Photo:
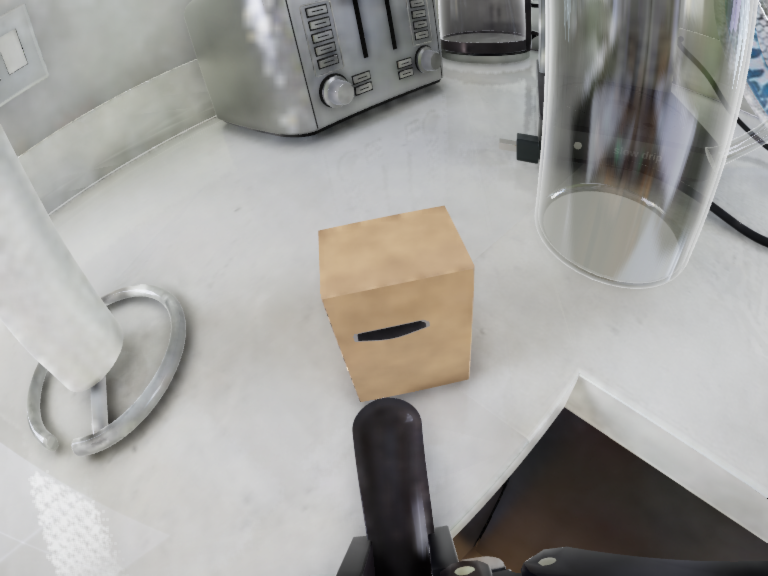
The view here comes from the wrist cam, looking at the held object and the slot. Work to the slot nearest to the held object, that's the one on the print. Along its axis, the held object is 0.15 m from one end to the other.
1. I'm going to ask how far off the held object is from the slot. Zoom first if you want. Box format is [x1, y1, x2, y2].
[210, 216, 570, 576]
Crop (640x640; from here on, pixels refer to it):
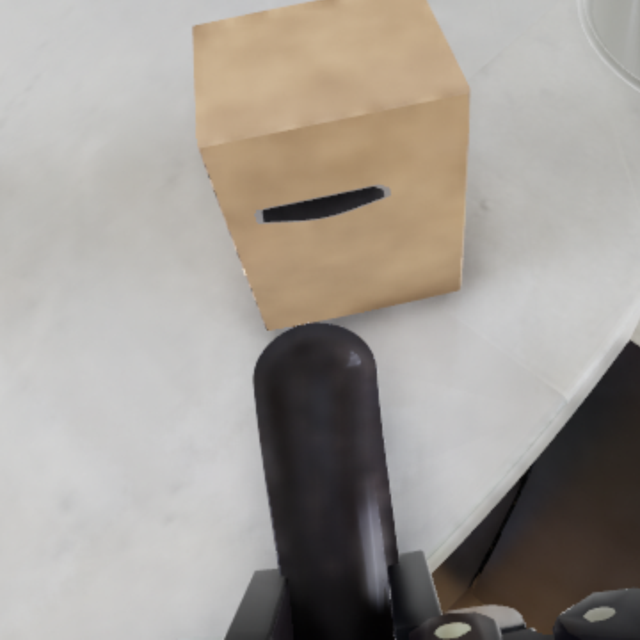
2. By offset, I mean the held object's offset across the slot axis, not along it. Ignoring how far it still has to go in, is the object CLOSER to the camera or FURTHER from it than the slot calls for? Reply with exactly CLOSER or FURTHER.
FURTHER
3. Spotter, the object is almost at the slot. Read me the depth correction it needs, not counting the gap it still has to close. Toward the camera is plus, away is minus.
+15.0 mm
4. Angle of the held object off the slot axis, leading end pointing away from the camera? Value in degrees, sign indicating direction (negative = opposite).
-6
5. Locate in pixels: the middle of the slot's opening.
(323, 207)
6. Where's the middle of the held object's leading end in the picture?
(307, 325)
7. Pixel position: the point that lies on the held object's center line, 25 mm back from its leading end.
(324, 438)
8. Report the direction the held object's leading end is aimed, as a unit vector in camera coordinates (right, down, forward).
[-0.13, -0.75, 0.65]
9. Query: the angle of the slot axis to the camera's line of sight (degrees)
51
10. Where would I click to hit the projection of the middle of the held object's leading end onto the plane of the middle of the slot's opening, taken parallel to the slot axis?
(295, 255)
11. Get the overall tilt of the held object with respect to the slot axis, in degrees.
6
